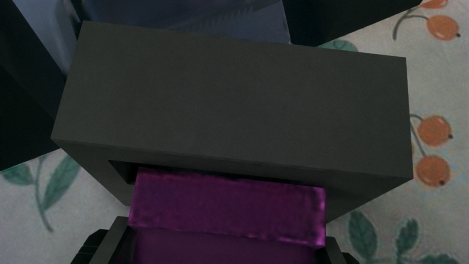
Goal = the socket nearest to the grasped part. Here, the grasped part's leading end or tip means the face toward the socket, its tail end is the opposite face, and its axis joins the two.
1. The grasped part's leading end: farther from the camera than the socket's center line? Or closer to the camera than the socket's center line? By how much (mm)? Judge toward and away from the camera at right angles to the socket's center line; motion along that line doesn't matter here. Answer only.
2.0 mm closer
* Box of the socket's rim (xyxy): [106, 159, 307, 201]
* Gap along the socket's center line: 1.7 mm
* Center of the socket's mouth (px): (207, 183)
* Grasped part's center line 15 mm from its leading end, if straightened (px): (226, 229)
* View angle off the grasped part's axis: 76°

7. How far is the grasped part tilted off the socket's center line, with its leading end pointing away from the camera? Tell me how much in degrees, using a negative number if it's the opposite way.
1
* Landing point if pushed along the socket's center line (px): (230, 184)

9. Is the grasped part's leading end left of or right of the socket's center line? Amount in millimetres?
8.6 mm right

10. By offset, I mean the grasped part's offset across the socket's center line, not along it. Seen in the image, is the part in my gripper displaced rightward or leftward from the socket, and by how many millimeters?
Rightward, 8.6 mm

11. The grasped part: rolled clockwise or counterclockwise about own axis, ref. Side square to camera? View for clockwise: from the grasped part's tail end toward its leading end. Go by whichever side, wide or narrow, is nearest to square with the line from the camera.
Clockwise

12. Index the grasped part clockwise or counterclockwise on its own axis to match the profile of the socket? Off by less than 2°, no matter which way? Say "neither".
neither

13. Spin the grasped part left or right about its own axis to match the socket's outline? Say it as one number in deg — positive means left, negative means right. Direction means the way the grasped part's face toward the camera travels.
1
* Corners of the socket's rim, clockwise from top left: (106, 159), (307, 181), (288, 201), (127, 184)
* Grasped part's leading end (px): (230, 188)
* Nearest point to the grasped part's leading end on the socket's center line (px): (207, 187)
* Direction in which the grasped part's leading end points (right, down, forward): [0.10, -0.92, 0.37]
